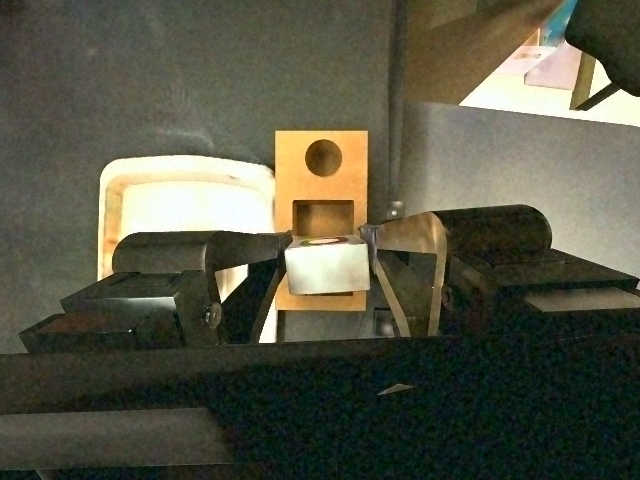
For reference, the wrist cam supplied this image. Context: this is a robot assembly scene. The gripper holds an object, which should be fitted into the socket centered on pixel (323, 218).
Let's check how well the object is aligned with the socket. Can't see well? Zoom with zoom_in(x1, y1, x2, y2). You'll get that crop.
zoom_in(240, 140, 420, 320)
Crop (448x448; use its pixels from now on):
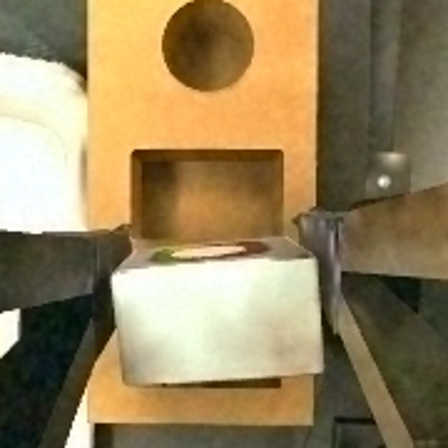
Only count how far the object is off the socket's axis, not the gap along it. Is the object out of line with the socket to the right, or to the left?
right
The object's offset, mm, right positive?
1.8 mm
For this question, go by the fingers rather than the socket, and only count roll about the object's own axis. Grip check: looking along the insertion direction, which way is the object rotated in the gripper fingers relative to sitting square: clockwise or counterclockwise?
Counterclockwise
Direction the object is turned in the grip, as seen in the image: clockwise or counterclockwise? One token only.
counterclockwise
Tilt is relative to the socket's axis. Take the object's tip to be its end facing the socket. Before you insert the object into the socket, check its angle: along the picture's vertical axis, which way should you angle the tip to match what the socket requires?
Down
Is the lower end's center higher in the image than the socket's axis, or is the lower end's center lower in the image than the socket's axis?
lower
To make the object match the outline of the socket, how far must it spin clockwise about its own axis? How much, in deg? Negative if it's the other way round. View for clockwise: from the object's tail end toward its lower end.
+5
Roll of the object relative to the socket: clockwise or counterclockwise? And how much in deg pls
5 degrees counterclockwise
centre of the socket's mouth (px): (206, 195)
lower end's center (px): (214, 284)
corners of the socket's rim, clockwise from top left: (130, 148), (284, 149), (283, 241), (130, 240)
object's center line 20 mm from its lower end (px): (214, 303)
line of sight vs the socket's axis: 4 degrees
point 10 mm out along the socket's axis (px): (207, 191)
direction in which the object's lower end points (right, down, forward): [0.02, -0.13, 0.99]
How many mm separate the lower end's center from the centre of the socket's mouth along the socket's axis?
Unclear when looking along the axis: about 6 to 20 mm. A look from the side would help.
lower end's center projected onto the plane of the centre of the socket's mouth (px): (213, 280)
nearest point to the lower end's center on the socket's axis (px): (207, 192)
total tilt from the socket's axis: 6 degrees
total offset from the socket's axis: 22.8 mm
